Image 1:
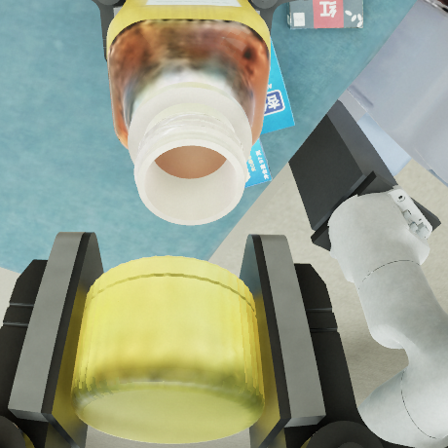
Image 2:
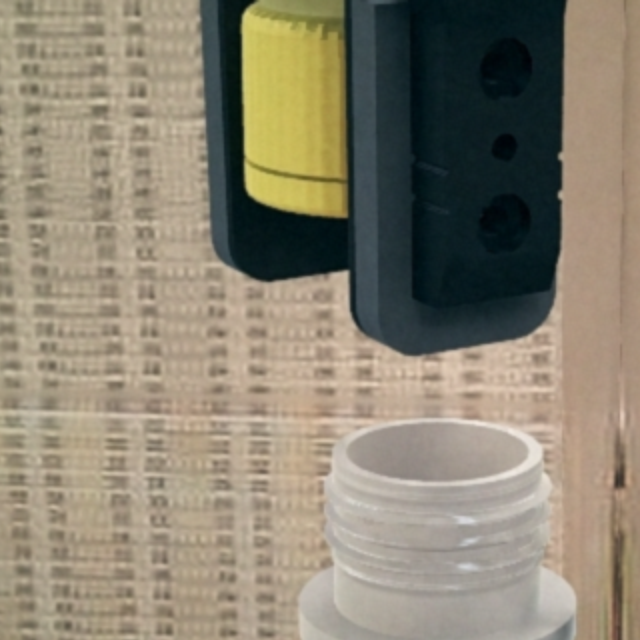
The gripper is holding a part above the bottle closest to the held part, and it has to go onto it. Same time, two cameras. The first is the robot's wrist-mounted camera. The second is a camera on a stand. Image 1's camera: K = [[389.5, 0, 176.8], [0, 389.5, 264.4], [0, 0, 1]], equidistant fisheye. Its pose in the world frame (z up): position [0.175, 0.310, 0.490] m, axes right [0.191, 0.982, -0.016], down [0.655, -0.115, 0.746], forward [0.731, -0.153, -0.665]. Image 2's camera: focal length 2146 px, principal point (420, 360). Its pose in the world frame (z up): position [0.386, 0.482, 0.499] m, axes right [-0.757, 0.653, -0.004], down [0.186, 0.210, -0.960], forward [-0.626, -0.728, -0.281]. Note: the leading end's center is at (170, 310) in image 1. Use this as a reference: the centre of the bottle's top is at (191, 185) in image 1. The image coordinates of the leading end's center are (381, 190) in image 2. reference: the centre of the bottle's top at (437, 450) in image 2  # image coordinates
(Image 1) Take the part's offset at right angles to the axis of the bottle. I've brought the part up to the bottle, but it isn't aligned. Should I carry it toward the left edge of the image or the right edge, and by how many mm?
The right edge, 4.0 mm
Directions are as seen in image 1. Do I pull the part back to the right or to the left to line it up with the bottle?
right
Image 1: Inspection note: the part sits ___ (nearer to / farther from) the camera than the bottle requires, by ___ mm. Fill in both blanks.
Farther from, 5.0 mm
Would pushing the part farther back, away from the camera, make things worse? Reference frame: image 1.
Yes
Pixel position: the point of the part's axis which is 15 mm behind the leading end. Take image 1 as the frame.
(167, 385)
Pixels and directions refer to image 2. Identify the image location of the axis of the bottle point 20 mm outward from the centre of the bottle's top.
(437, 285)
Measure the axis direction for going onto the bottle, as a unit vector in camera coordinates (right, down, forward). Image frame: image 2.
[0.00, 0.96, 0.28]
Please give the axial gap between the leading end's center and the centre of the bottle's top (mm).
31.1 mm
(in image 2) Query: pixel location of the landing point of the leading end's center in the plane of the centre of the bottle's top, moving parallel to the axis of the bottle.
(383, 448)
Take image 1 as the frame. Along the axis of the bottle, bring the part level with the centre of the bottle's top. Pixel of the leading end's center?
(173, 202)
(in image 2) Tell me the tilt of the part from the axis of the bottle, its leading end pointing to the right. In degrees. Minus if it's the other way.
0
